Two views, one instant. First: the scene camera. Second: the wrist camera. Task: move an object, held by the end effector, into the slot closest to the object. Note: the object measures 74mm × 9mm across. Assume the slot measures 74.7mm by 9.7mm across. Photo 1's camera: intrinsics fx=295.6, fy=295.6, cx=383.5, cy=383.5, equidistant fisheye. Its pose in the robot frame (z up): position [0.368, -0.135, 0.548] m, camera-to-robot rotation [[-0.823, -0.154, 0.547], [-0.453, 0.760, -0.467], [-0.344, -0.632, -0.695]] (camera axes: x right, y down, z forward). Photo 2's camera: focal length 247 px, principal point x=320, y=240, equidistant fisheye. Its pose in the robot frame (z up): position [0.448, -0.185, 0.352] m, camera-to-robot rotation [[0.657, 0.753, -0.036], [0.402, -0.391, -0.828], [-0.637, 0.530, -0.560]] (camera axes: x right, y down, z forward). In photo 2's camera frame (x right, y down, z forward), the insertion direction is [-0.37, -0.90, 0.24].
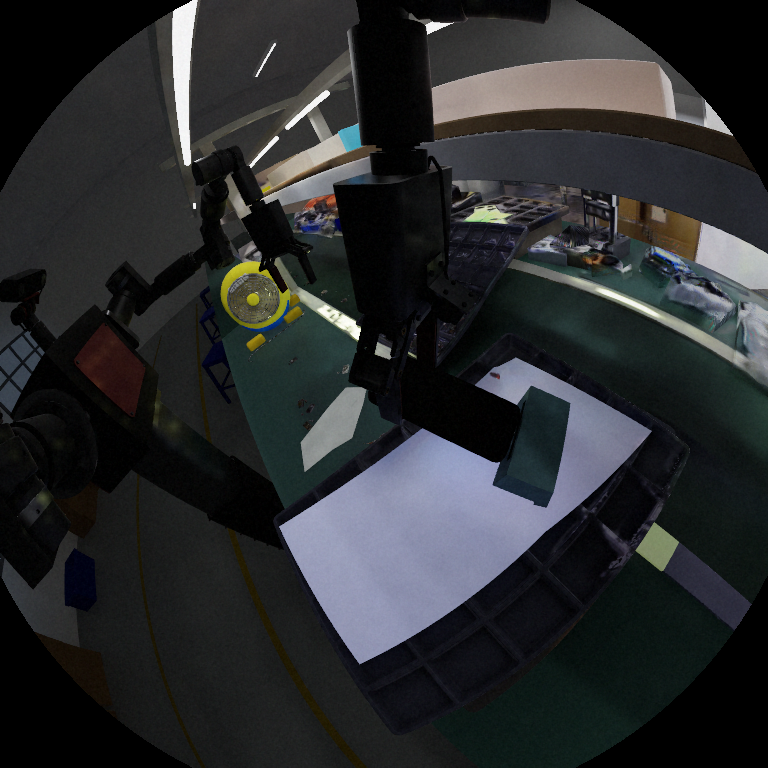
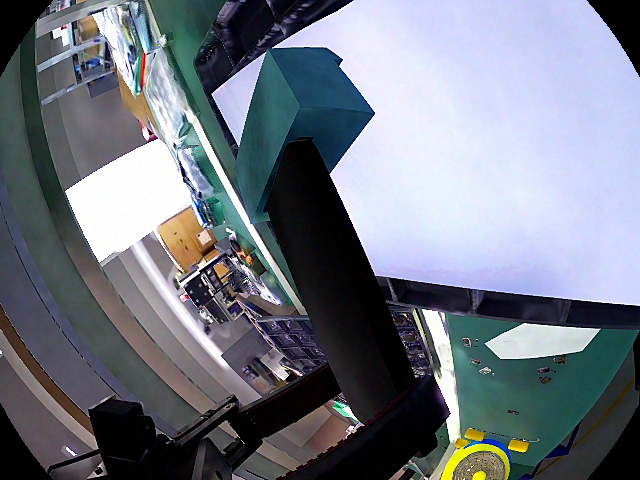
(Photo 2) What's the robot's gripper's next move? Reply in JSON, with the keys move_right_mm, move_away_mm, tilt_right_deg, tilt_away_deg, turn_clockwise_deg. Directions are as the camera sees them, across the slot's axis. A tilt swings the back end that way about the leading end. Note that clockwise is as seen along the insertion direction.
{"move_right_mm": -0.2, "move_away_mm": 13.3, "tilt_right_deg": 0, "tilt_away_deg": -5, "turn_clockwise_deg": 7}
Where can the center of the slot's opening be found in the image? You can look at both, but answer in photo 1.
x=517, y=429
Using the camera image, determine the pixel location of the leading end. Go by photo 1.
x=513, y=434
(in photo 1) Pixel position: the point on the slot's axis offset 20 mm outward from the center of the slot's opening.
x=500, y=422
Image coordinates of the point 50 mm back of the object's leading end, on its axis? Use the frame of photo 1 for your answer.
x=470, y=414
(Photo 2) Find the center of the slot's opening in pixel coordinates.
x=282, y=181
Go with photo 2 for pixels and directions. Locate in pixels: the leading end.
x=281, y=176
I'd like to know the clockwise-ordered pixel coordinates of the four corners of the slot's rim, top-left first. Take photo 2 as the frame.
x=296, y=137, x=313, y=137, x=274, y=210, x=262, y=213
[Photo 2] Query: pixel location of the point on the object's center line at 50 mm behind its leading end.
x=316, y=263
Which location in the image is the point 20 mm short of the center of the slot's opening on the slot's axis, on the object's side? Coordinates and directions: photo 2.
x=294, y=210
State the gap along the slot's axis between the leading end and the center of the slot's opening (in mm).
4.2 mm
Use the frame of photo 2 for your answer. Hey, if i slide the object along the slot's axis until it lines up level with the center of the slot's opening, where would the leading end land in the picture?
x=278, y=170
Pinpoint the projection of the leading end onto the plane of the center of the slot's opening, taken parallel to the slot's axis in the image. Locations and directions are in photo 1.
x=516, y=436
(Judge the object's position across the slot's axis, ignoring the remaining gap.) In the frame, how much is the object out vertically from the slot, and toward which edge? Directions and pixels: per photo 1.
7.2 mm, toward the bottom edge
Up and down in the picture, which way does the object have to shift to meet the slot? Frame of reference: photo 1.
Up
